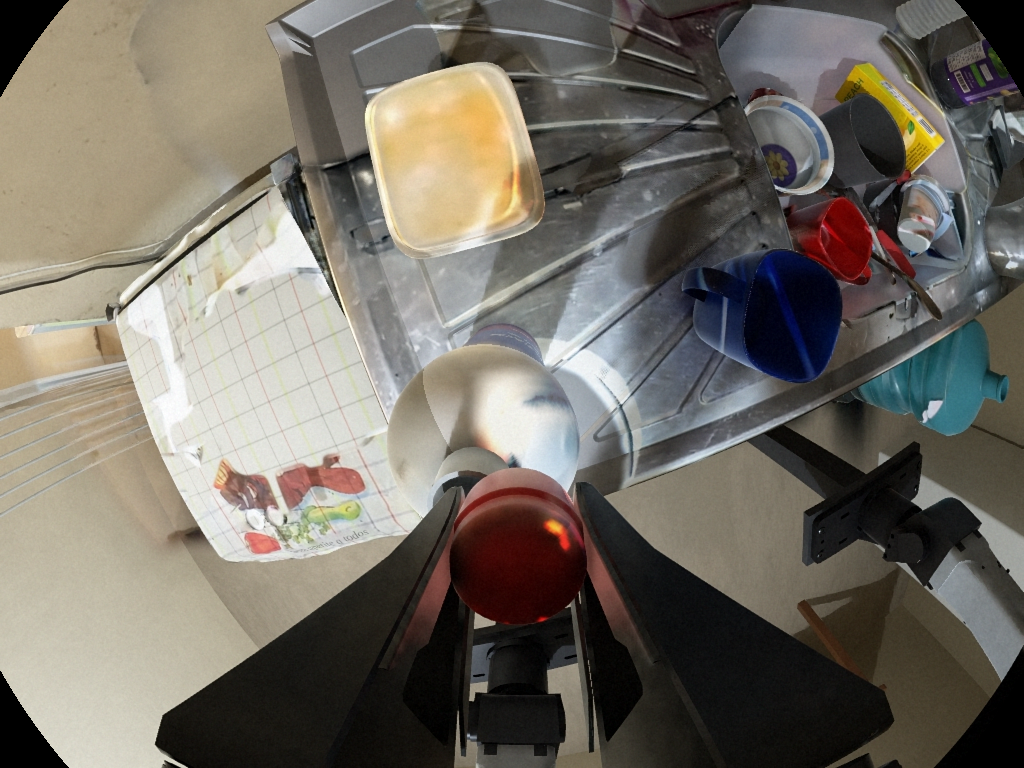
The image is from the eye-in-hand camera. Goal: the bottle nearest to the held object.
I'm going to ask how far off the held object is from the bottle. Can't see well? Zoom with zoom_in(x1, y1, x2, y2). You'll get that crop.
zoom_in(320, 310, 620, 610)
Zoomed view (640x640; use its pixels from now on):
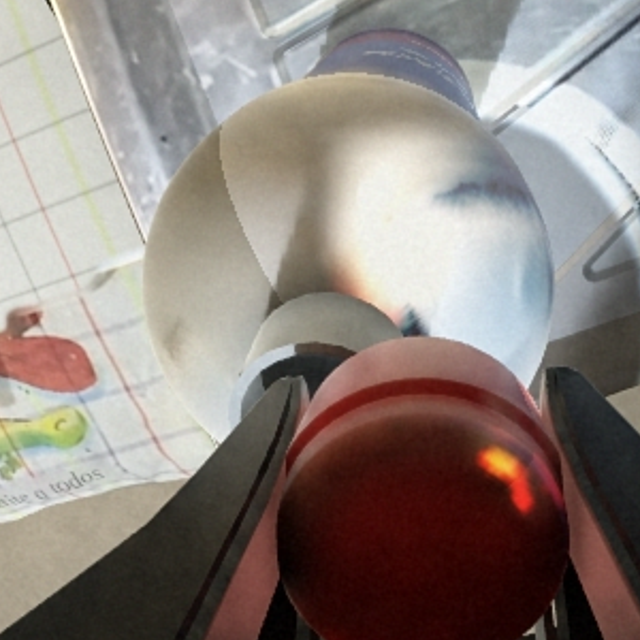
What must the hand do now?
Tilt the held object's back end 14° away from the camera, pivoting on its leading end. Move the held object 13 mm left and 2 mm away from the camera. Then slide it straight on.
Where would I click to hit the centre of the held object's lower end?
(422, 449)
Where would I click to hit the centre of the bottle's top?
(317, 423)
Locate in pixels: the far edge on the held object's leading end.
(407, 556)
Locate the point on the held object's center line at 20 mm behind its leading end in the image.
(422, 515)
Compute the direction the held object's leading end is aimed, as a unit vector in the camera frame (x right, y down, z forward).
[0.01, 0.02, 1.00]
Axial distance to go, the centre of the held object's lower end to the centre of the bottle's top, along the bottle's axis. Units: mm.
6 mm
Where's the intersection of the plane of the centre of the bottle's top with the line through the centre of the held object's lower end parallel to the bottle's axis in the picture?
(422, 425)
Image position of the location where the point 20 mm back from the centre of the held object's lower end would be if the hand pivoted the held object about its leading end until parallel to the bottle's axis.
(421, 556)
